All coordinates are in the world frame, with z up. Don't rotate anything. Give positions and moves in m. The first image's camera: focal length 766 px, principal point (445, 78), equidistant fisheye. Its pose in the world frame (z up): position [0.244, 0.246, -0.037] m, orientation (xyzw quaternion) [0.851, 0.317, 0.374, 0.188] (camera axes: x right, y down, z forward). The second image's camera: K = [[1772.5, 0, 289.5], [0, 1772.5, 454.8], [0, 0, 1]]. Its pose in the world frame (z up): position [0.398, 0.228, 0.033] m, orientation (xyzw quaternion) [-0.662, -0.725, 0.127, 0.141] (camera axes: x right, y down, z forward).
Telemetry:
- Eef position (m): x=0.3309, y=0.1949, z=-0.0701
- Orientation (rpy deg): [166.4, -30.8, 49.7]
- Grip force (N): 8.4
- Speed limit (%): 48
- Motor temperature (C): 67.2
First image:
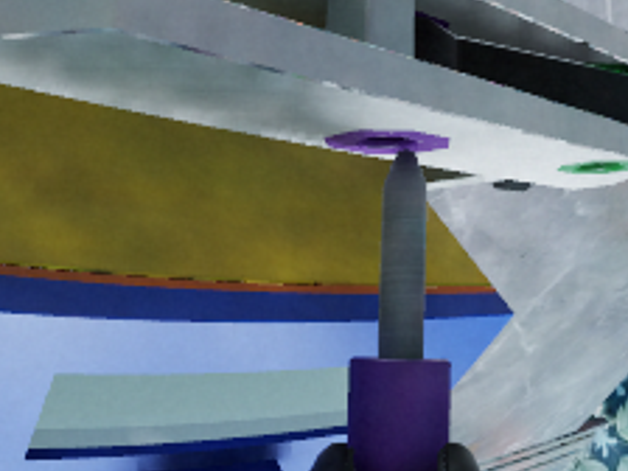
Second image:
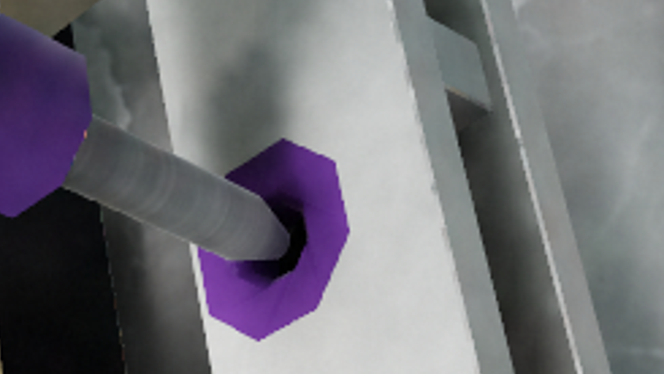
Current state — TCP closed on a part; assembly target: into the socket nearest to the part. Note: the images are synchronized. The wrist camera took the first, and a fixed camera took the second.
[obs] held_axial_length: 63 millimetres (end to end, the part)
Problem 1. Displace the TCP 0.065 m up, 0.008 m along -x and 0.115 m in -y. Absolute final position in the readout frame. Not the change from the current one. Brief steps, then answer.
Now at x=0.3309, y=0.1949, z=-0.0701
Move by x=-0.0080, y=-0.1150, z=0.0650
x: 0.3309 - 0.0080 = 0.3229
y: 0.1949 - 0.1150 = 0.0799
z: -0.0701 + 0.0650 = -0.0051
=> x=0.3229, y=0.0799, z=-0.0051
